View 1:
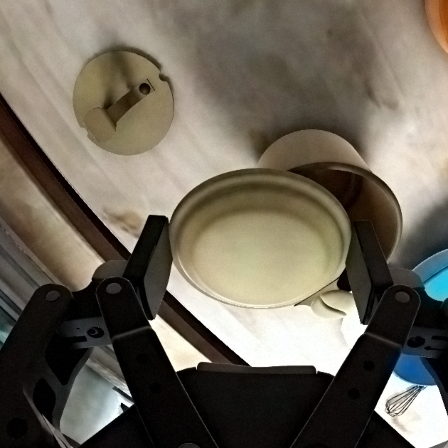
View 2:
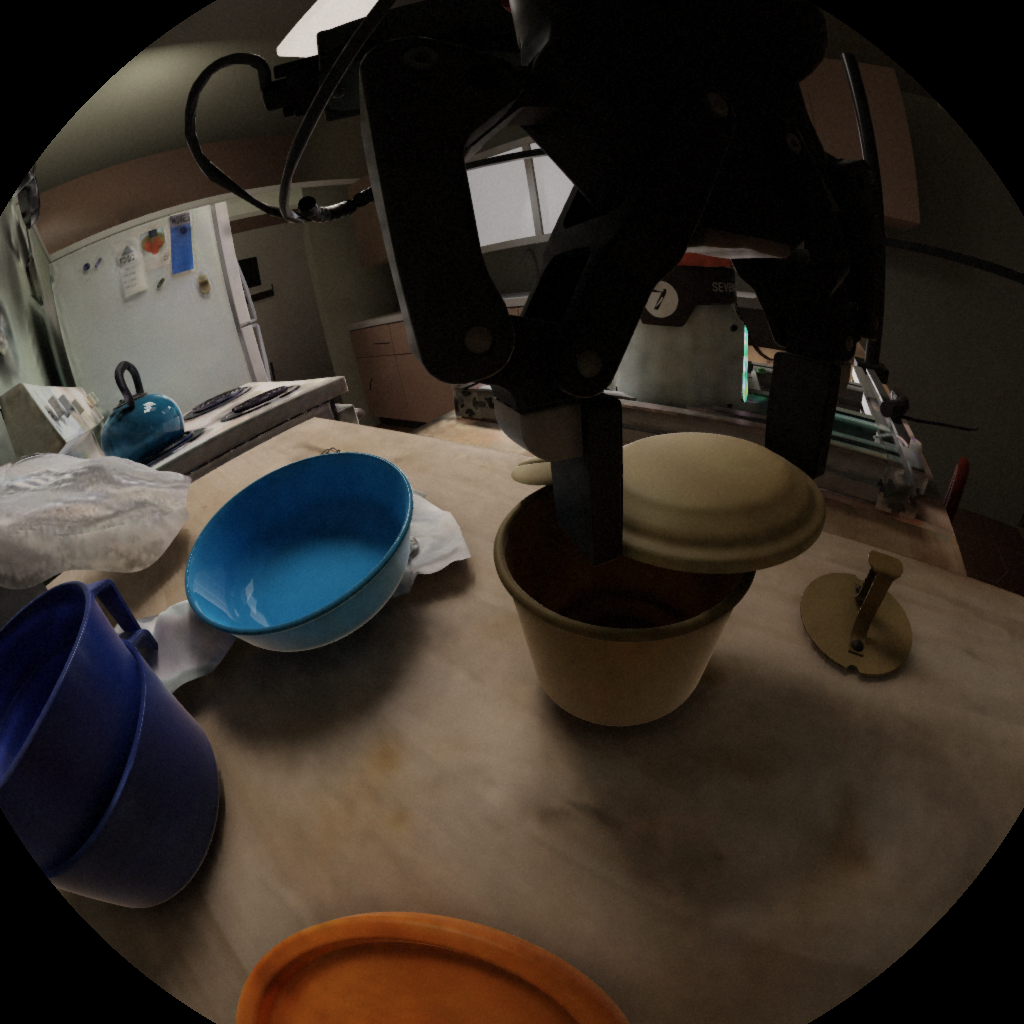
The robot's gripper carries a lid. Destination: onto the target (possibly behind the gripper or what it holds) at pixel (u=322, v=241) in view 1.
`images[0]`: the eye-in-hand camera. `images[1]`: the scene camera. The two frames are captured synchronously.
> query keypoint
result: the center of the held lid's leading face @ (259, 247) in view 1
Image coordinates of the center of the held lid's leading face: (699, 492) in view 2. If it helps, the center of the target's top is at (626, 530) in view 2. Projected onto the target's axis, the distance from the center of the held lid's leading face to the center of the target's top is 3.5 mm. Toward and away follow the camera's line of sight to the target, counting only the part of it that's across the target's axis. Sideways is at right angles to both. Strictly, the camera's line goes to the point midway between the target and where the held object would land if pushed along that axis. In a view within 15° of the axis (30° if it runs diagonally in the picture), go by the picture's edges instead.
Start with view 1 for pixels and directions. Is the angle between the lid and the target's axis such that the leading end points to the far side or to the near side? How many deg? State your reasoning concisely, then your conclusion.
If it were straight, the lid would be seen about 38° from end-on
It's seen about 43° from end-on
Its back end leans 43 - 38 = 5° to the far side, so its leading end points to the near side
Answer: 5° to the near side
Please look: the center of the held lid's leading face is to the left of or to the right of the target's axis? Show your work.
Leading end at (259, 247), target at (322, 241)
Gap along the axis ≈ 3.5 mm
Pushed straight on, it lands at (259, 242)
Its miss has a component of 62.1 px left
Scale that way ≈ 2.43 px/mm
Offset = 62.1 / 2.43 = 25.6 mm
Answer: Left
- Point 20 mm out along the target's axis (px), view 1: (328, 273)
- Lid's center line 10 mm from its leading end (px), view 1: (259, 265)
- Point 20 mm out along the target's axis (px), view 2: (627, 462)
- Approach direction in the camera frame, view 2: [0.14, 0.83, 0.54]
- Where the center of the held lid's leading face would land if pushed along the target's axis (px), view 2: (697, 502)
